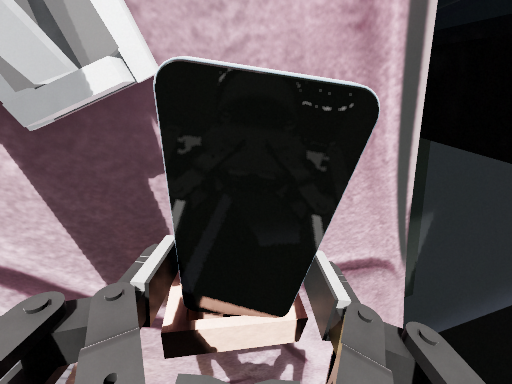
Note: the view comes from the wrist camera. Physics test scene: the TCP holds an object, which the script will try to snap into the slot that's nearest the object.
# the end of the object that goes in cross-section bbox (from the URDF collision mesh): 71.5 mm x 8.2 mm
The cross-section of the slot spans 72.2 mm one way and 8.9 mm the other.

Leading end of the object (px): (236, 309)
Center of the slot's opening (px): (239, 309)
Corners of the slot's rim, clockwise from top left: (187, 308), (285, 299), (289, 311), (185, 321)
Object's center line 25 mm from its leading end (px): (239, 290)
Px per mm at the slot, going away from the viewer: 1.4
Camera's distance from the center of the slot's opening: 16.8 cm
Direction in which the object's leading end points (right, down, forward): [-0.14, 0.81, 0.56]
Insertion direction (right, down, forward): [-0.13, 0.88, 0.46]
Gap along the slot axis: 0.5 mm
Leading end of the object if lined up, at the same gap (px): (239, 309)
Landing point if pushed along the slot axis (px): (236, 309)
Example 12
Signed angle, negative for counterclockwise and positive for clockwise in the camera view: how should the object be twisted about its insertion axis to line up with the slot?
-10°
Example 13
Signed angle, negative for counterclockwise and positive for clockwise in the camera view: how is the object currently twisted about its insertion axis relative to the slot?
10°
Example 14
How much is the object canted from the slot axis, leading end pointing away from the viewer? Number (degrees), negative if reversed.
+7
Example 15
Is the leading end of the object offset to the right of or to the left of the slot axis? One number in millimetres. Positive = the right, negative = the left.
-2.4
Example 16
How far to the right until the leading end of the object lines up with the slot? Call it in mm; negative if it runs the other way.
+2.4
